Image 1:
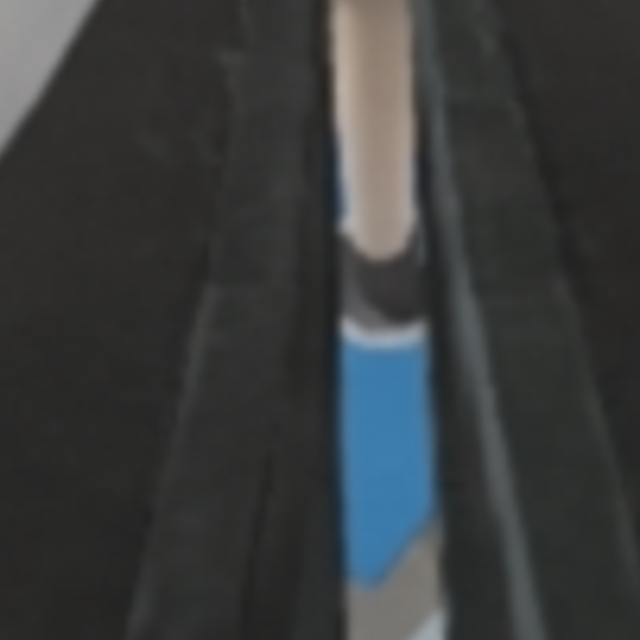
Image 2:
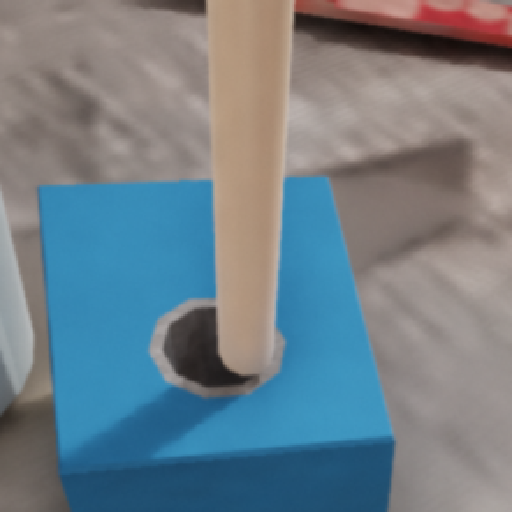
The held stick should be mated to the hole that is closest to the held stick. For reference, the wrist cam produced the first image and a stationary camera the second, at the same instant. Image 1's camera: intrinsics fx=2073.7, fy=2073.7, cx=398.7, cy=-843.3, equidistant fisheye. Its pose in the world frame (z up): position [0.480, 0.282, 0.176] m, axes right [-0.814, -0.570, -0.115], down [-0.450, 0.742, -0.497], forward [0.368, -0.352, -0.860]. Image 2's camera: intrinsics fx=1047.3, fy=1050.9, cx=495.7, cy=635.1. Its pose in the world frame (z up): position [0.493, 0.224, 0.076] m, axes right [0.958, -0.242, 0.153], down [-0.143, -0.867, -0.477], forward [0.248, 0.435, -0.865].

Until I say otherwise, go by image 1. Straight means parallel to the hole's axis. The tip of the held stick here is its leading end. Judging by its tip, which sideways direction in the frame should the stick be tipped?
Right
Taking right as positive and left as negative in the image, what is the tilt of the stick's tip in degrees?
-6.4°
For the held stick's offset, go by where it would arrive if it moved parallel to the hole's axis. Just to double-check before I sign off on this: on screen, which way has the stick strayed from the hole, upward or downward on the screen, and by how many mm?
Upward, 3.7 mm
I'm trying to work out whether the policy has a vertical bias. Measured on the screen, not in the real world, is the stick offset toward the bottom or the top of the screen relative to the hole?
Top
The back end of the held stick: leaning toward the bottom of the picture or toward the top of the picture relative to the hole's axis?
Up
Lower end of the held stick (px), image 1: (380,231)
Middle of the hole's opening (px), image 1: (385,275)
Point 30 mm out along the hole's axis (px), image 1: (331,281)
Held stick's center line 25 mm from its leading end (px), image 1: (377,159)
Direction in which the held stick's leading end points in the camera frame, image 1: [0.00, 0.67, 0.75]
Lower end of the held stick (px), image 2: (246,354)
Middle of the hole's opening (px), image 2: (218,345)
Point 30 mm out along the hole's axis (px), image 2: (184,32)
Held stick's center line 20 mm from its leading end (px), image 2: (247,213)
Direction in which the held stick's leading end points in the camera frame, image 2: [-0.23, 0.27, 0.94]
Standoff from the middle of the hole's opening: 1.7 mm
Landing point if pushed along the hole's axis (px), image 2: (247,367)
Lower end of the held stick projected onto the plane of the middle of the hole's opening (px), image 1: (383,232)
